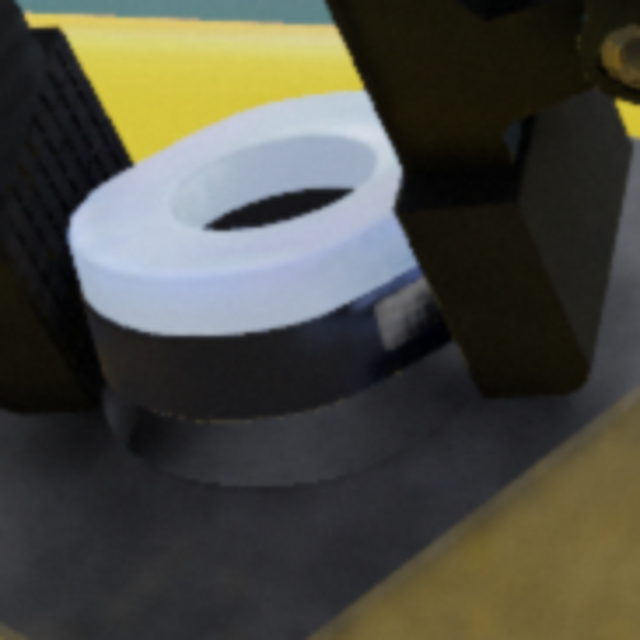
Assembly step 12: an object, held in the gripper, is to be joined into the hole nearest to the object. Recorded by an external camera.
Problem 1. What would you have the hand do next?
Tilt the object's rear end 2 deg to the left and 8 deg toward the viewer, pivoting on its leading end. Shift the object 2.0 mm away from the viewer. Then slide it straight in.
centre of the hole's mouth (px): (323, 341)
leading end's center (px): (305, 317)
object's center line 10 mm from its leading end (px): (271, 180)
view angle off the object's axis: 65 deg
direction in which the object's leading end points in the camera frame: [0.26, 0.85, 0.47]
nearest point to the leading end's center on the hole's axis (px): (311, 299)
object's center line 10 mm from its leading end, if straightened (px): (268, 190)
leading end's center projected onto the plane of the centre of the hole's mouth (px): (318, 360)
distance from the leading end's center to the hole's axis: 2.1 mm
